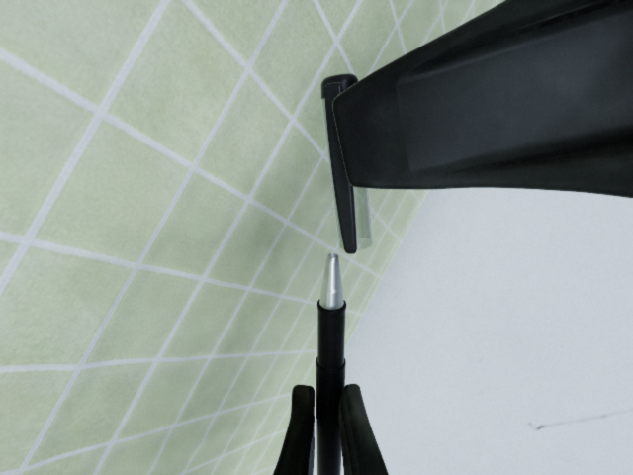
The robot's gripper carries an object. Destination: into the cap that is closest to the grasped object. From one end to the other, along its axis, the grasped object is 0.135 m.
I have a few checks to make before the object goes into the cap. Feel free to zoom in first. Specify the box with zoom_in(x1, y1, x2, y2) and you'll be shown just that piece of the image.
zoom_in(270, 210, 420, 360)
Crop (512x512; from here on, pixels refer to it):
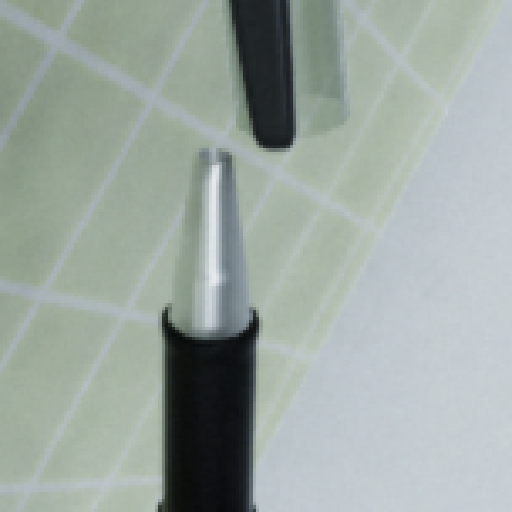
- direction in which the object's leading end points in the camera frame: [0.00, -0.93, -0.38]
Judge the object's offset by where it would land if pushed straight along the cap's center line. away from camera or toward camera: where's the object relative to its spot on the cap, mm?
toward camera, 5 mm
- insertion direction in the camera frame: [-0.13, -0.92, -0.36]
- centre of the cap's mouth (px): (292, 116)
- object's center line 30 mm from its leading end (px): (207, 456)
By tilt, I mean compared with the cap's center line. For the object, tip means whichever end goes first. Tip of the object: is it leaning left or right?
Right.
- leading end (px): (212, 154)
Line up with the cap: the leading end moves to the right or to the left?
right
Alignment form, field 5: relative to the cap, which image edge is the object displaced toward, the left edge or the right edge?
Left edge
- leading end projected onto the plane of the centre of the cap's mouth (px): (212, 148)
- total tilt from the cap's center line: 8°
